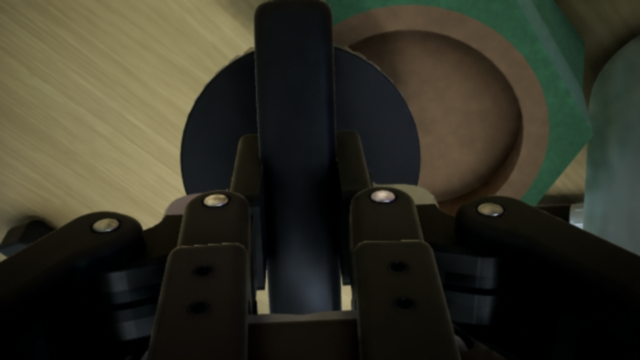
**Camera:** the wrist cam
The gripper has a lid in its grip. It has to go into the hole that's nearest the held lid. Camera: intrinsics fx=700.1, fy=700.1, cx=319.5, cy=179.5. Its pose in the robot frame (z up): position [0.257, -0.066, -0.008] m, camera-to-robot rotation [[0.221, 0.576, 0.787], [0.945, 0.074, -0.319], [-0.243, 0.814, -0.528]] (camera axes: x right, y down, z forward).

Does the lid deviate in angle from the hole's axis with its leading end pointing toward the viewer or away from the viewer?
away
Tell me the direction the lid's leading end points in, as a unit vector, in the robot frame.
[0.59, -0.35, -0.73]
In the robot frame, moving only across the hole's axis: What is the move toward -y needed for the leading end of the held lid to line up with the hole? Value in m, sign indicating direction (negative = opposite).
-0.032
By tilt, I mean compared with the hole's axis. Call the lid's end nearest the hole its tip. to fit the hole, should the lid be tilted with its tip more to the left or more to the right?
right
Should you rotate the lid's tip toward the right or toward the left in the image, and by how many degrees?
Toward the right, 8°
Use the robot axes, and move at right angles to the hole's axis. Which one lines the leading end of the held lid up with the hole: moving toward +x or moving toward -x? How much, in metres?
0.005 m +x
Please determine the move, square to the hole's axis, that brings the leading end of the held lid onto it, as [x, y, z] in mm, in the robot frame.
[4.9, 32.1, -2.0]
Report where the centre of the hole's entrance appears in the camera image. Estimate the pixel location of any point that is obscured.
(409, 134)
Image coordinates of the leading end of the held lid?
(300, 146)
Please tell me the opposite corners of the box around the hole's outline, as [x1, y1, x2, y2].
[303, 30, 523, 223]
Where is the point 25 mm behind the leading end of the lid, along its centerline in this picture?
(300, 167)
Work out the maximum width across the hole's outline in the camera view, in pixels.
220
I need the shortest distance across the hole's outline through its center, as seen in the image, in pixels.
192
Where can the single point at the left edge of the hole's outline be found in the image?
(305, 101)
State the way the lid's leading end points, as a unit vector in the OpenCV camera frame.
[-0.03, -0.28, 0.96]
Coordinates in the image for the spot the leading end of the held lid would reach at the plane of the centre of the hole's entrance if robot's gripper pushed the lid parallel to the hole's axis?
(310, 124)
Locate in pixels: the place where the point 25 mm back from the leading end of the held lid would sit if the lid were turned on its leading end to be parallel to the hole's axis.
(281, 191)
